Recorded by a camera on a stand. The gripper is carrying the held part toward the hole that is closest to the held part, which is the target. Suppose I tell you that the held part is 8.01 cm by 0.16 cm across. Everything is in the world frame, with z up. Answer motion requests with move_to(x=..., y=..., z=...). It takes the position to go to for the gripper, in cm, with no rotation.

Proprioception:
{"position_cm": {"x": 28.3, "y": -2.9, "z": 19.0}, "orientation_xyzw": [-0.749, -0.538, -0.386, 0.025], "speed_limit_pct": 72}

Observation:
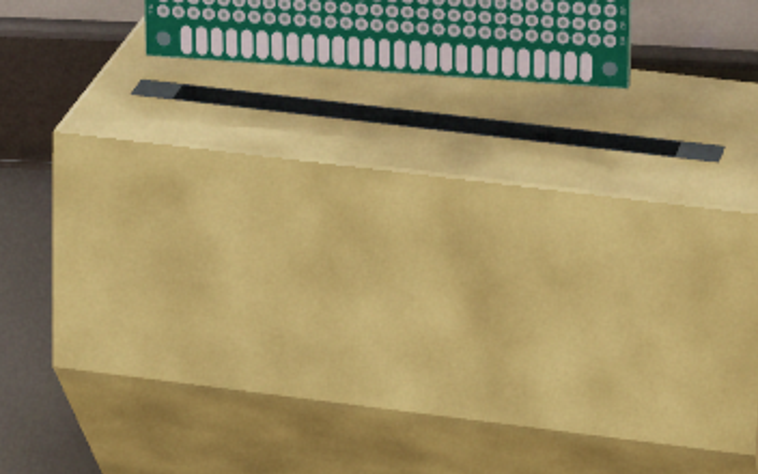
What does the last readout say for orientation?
[-0.749, -0.538, -0.386, 0.025]

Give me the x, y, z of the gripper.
{"x": 28.3, "y": -2.9, "z": 19.0}
